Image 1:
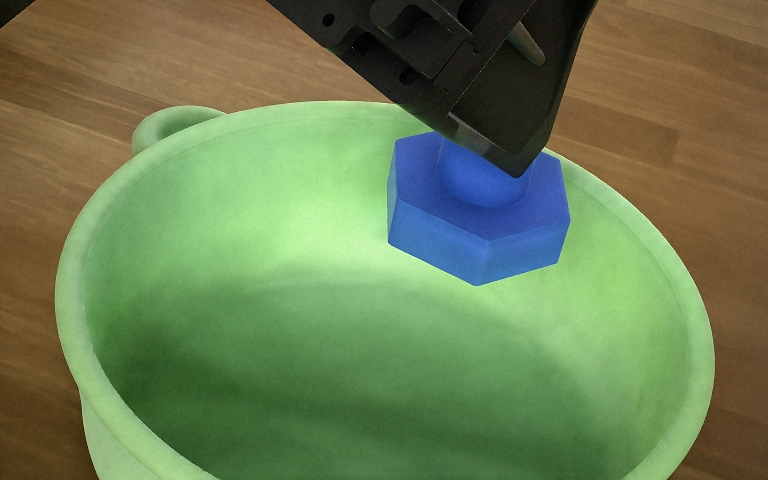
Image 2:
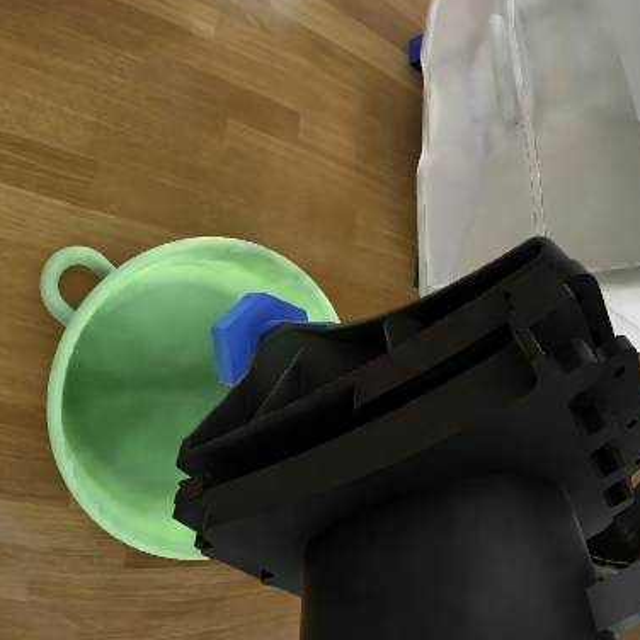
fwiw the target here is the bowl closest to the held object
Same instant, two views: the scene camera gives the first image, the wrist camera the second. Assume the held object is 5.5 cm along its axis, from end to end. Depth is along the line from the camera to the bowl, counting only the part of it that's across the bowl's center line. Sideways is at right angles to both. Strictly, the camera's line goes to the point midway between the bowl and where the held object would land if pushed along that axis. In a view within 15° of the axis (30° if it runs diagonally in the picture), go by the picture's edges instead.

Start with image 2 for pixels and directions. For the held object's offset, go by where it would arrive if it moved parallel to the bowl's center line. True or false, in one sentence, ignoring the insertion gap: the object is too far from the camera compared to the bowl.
True, it is too far from the camera.

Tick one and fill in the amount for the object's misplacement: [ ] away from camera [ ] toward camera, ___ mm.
Away from camera, 7 mm

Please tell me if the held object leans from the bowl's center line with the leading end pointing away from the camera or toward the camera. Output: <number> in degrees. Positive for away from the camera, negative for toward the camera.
-1
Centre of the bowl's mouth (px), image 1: (390, 283)
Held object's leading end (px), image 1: (470, 223)
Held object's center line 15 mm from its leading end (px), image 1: (482, 176)
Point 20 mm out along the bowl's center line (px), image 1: (402, 218)
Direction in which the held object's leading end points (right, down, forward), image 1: [-0.15, 0.76, 0.63]
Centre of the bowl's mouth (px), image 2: (224, 408)
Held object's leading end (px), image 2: (255, 345)
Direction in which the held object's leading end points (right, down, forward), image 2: [-0.52, 0.15, 0.84]
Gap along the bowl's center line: 1 mm
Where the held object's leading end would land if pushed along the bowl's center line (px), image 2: (254, 345)
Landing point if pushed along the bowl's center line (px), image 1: (469, 225)

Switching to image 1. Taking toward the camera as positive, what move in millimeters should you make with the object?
28 mm

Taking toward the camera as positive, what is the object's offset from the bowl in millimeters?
-28 mm

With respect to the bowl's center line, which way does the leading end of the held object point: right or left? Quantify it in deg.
Left, 1°
